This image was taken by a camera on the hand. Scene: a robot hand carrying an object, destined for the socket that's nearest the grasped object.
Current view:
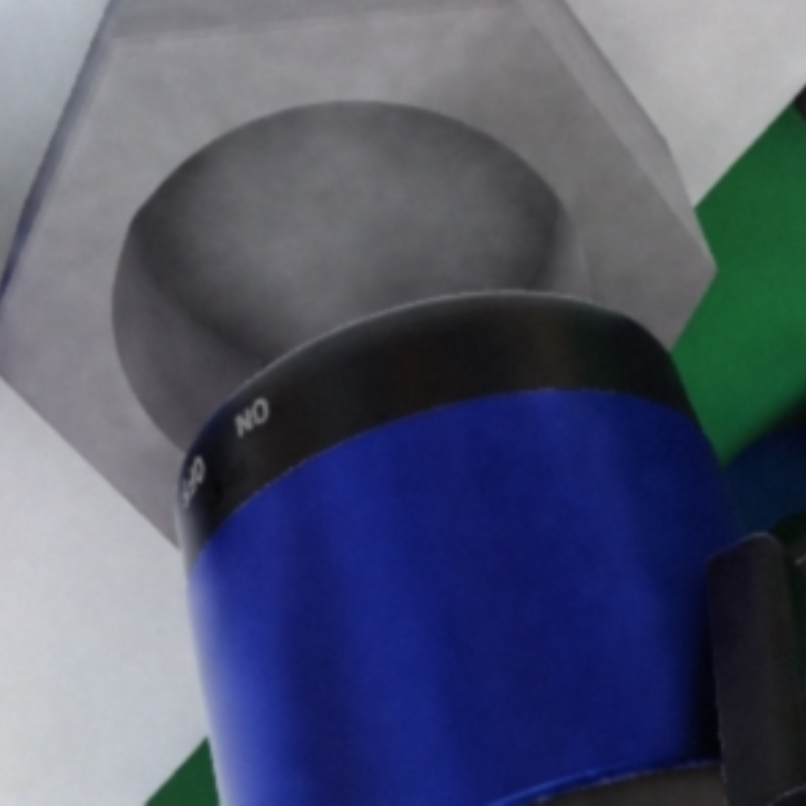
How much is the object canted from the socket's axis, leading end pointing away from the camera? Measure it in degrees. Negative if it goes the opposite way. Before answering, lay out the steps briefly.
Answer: If it were straight, the object would be seen about 35° from end-on
It's seen about 60° from end-on
Its back end leans 60 - 35 = 25° further from the camera, so its leading end points nearer to the camera
Final answer: -25
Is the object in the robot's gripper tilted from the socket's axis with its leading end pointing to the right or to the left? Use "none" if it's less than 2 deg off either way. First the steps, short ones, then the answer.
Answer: Leading end at (424, 424)
30 mm back along its center line: (493, 667)
If it were straight, that would be at (441, 600)
The difference has a component of 50.9 px to the right
At about 9.87 px/mm, that's 50.9 / 9.87 = 5.2 mm
Its back end leans asin(5.2 / 30) = 10° that way, so its leading end points to the left
Final answer: Left
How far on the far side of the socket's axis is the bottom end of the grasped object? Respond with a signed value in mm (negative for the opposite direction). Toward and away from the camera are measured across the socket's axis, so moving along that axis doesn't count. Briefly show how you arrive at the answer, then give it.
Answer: Leading end at (424, 424), socket at (353, 315)
Gap along the axis ≈ 25.5 mm
Pushed straight in, it lands at (413, 306)
Its miss has a component of 4.5 px nearer to the camera
Scale that way ≈ 6.75 px/mm
Offset = 4.5 / 6.75 = 0.7 mm
Final answer: -0.7
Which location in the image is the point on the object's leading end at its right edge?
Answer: (647, 372)
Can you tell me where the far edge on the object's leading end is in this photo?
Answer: (412, 538)
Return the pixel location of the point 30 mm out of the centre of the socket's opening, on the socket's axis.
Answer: (358, 457)
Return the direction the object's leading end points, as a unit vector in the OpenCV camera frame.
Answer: [-0.28, -0.75, 0.60]
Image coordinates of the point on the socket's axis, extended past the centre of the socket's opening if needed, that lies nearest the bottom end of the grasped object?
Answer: (357, 434)
